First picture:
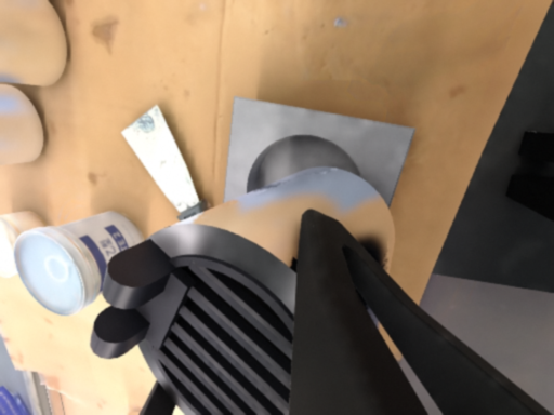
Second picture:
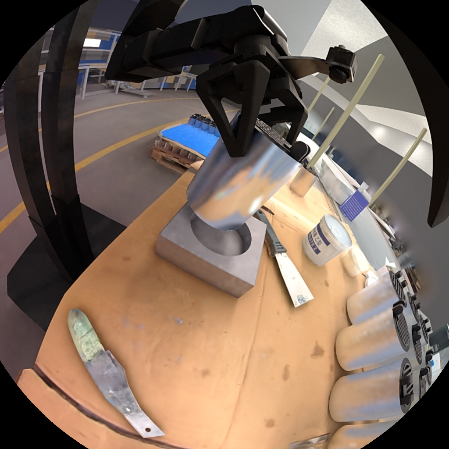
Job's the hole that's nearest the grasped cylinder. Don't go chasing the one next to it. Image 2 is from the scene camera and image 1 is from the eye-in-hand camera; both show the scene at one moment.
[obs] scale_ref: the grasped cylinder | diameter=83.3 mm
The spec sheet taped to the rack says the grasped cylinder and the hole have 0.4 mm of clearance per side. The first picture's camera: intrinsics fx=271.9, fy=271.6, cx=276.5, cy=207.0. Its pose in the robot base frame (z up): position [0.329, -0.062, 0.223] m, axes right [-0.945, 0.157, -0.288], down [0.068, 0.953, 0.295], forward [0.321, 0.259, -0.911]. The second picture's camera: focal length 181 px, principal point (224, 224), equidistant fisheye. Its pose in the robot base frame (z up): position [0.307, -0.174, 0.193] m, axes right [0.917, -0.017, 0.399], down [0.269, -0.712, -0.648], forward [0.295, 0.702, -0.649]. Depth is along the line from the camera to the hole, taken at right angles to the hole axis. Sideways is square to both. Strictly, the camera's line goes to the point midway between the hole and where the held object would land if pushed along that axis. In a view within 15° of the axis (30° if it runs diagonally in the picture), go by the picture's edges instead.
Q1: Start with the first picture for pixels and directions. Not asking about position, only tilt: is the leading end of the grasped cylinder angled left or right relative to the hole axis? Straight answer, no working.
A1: Right
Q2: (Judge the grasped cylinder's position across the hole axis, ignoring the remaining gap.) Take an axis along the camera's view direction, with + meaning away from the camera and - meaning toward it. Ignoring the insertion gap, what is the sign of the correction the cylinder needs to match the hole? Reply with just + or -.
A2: -
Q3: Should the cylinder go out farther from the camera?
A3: No
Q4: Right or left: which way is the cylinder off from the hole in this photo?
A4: It's off to the right.
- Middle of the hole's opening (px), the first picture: (302, 196)
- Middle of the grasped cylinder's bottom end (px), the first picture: (324, 231)
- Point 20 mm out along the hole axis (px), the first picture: (295, 204)
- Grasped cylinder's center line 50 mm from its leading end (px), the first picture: (294, 266)
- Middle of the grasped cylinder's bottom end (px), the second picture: (216, 203)
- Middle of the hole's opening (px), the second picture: (222, 227)
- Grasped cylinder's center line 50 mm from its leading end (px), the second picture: (239, 175)
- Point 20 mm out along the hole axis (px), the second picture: (229, 217)
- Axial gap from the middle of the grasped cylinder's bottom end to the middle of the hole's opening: 19 mm
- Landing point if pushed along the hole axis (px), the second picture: (211, 213)
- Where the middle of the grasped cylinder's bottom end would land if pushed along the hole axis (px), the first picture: (327, 221)
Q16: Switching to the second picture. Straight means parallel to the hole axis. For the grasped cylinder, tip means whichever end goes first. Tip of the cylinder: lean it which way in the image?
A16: Right
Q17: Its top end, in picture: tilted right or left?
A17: right
